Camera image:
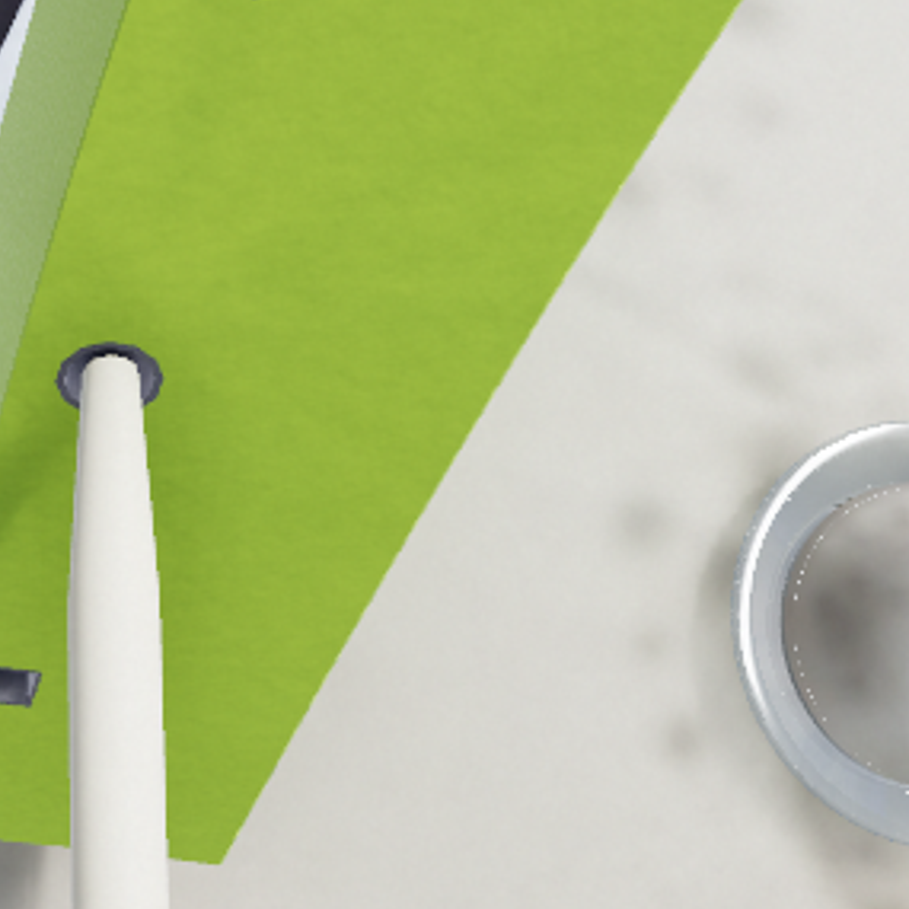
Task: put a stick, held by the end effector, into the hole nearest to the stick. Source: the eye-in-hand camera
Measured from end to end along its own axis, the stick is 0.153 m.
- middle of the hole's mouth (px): [109, 380]
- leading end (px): [110, 369]
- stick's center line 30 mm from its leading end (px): [116, 781]
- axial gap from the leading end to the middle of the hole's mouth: 3.5 mm
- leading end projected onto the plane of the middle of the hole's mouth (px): [110, 333]

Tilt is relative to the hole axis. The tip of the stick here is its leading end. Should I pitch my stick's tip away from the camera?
Yes.

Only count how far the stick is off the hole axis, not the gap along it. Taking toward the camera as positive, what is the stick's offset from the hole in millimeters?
4.1 mm

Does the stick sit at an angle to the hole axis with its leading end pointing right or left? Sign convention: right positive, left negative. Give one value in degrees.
-1
